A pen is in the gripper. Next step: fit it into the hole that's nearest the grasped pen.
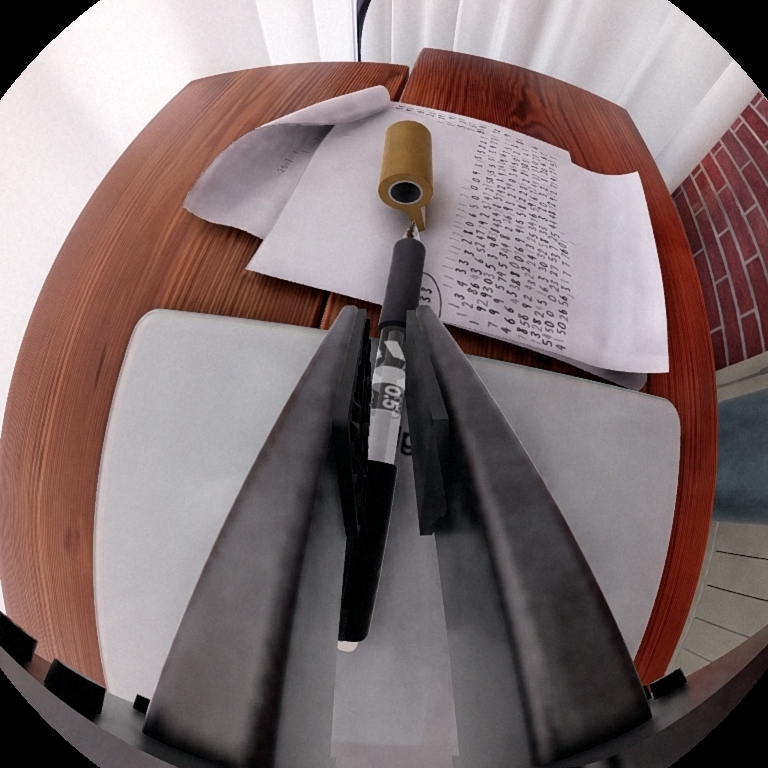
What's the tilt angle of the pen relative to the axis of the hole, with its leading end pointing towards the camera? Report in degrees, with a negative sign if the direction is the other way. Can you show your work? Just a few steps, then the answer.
If it were straight, the pen would be seen about 49° from end-on
It's seen about 40° from end-on
Its tail end leans 49 - 40 = 9° towards the camera, so its leading end points away from the camera
Final answer: -9
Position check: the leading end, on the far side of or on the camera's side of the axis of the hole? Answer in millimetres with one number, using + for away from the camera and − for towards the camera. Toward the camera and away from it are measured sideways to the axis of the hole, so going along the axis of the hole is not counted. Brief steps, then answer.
Leading end at [414, 220], hole at [405, 192]
Gap along the axis ≈ 16.1 mm
Pushed straight in, it lands at [414, 193]
Its miss has a component of 0.3 px away from the camera
Scale that way ≈ 1.62 px/mm
Offset = 0.3 / 1.62 = 0.2 mm
Final answer: 0.2
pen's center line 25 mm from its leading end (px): [407, 265]
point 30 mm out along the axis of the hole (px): [402, 246]
